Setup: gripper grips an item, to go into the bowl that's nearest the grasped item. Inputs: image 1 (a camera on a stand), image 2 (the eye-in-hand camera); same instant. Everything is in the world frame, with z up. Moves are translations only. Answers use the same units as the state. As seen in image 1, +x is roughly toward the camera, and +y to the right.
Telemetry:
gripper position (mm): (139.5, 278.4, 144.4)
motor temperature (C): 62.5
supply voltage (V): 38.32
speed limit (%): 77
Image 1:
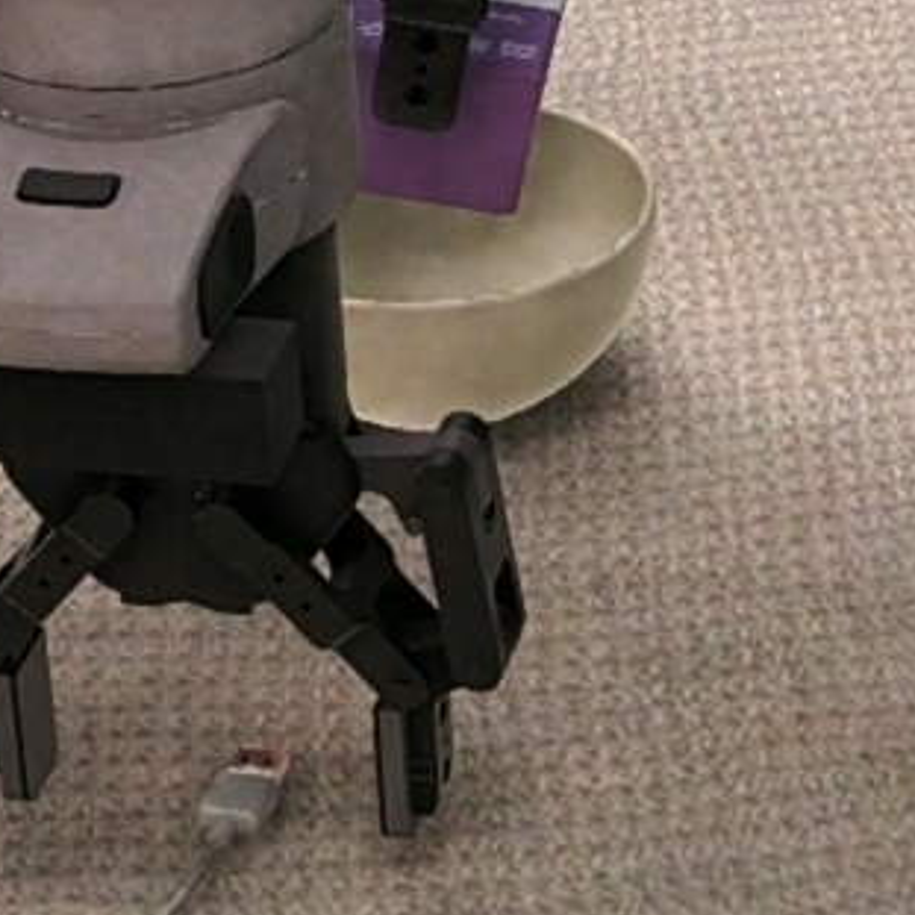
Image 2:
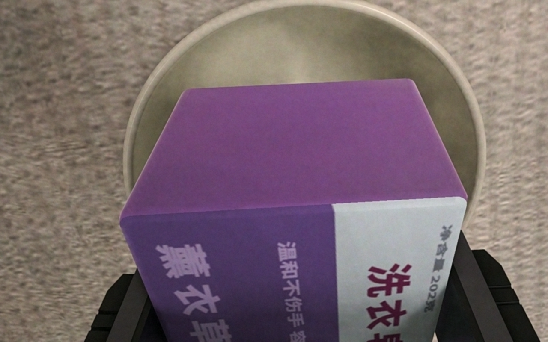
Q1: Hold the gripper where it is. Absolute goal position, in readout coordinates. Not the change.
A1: (139.5, 278.4, 144.4)
